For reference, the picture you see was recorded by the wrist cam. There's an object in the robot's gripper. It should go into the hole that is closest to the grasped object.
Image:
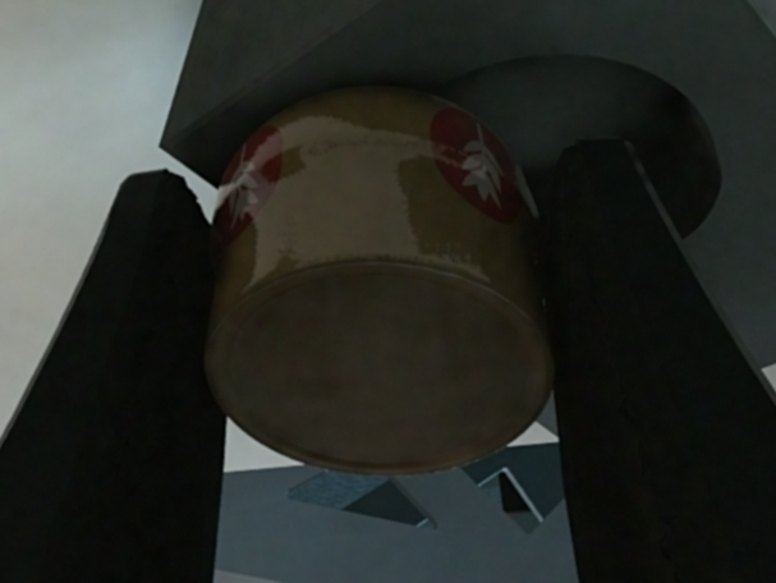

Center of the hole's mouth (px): (536, 192)
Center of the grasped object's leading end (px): (373, 207)
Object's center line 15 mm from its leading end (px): (375, 320)
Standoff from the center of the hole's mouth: 1 mm
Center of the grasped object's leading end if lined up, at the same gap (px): (538, 202)
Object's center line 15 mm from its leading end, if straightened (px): (375, 327)
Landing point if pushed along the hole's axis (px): (373, 197)
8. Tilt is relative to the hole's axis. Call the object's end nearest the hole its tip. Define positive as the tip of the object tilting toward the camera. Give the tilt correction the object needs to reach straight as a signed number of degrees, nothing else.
4
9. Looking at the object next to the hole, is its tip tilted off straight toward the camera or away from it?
Its tip is tilted off away from the camera.
